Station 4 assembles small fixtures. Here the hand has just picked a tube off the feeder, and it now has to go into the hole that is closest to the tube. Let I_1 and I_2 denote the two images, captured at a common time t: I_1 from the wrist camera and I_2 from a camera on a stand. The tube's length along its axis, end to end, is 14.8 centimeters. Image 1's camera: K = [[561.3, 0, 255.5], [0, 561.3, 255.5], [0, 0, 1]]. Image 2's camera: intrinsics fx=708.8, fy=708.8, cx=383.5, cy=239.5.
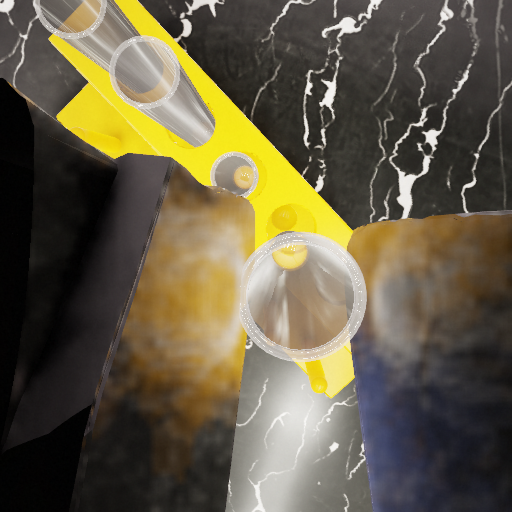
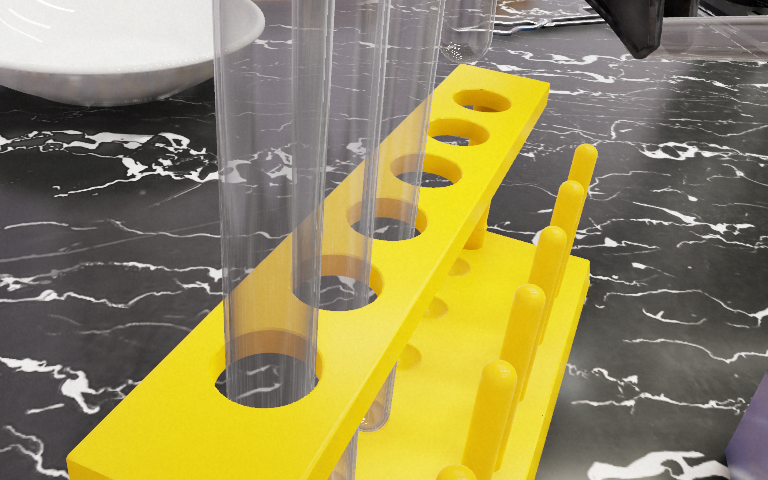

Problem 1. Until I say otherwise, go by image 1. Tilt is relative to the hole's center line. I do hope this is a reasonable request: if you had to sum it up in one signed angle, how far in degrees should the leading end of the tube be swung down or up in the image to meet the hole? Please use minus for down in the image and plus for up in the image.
+5°

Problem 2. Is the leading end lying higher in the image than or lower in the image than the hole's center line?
Lower

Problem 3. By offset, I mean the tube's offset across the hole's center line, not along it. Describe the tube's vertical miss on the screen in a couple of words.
Too far down

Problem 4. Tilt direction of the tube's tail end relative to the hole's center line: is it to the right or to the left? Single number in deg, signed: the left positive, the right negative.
2

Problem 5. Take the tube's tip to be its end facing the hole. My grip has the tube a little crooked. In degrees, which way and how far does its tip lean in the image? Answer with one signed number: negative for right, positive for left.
-2°
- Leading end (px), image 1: [289, 250]
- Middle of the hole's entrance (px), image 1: [291, 228]
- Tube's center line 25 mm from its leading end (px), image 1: [289, 253]
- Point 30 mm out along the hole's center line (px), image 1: [295, 235]
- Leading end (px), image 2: [461, 61]
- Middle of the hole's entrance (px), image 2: [426, 169]
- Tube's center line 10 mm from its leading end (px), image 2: [465, 26]
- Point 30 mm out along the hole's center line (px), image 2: [438, 75]
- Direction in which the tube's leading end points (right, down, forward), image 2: [-0.03, 0.79, 0.61]
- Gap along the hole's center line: 34.5 mm
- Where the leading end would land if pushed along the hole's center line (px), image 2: [445, 170]
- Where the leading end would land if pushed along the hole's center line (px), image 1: [285, 240]
